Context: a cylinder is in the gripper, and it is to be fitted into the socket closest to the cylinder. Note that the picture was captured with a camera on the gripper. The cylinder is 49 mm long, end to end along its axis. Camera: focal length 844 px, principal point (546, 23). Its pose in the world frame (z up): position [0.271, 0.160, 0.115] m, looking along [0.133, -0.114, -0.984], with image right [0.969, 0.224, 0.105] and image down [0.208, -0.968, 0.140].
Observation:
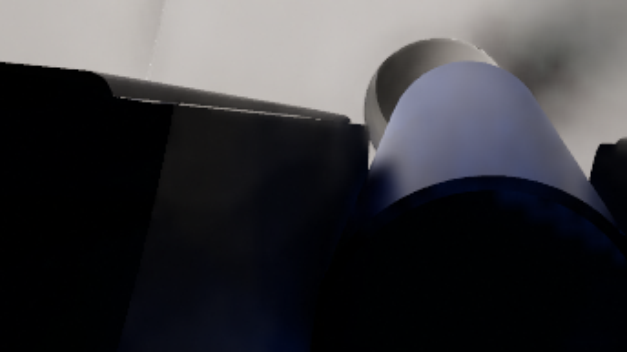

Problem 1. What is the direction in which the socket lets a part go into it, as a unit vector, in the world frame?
[0.00, 0.00, -1.00]
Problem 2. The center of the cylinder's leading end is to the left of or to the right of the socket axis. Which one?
Right
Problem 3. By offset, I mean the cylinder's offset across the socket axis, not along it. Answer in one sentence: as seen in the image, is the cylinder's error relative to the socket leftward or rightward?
Its error is rightward.
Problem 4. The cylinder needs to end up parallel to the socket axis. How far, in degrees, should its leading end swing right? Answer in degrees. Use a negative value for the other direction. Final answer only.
0.3
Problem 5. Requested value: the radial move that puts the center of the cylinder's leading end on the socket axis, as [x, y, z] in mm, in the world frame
[-2.9, -0.6, 0.0]
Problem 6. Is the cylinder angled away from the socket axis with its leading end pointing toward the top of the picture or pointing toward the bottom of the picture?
Down
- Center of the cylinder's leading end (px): (467, 138)
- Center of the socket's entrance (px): (439, 111)
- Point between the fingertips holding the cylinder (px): (466, 189)
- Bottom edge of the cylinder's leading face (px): (468, 215)
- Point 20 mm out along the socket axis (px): (435, 165)
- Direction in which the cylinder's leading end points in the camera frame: [-0.11, -0.06, 0.99]
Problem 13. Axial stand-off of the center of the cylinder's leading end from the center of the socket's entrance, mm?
Unclear from nearly end-on: roughly 3 to 14 mm. A side view would help.
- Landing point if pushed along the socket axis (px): (466, 111)
